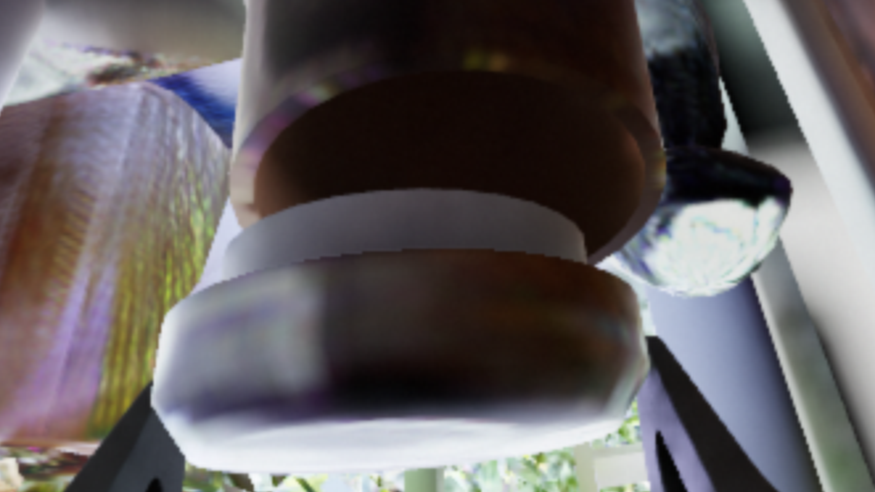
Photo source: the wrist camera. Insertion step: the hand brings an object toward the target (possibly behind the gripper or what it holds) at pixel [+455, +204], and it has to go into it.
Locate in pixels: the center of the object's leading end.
[410, 262]
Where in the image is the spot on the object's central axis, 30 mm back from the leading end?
[413, 434]
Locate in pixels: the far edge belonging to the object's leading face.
[415, 312]
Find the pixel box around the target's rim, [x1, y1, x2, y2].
[254, 69, 644, 296]
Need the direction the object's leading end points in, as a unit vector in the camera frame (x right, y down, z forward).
[-0.09, -0.86, 0.50]
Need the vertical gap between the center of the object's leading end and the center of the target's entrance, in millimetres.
7 mm
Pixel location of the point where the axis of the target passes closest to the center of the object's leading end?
[456, 236]
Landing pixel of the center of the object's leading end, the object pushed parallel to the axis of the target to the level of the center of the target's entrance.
[410, 231]
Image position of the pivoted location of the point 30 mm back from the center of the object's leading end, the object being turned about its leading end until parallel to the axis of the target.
[411, 425]
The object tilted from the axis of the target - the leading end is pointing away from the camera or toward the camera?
Toward
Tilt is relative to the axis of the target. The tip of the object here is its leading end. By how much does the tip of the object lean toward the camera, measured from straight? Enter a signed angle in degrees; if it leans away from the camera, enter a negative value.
11°
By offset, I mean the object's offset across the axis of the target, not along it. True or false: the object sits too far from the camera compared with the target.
True
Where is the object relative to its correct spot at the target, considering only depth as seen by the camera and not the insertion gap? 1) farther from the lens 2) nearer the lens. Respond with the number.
1
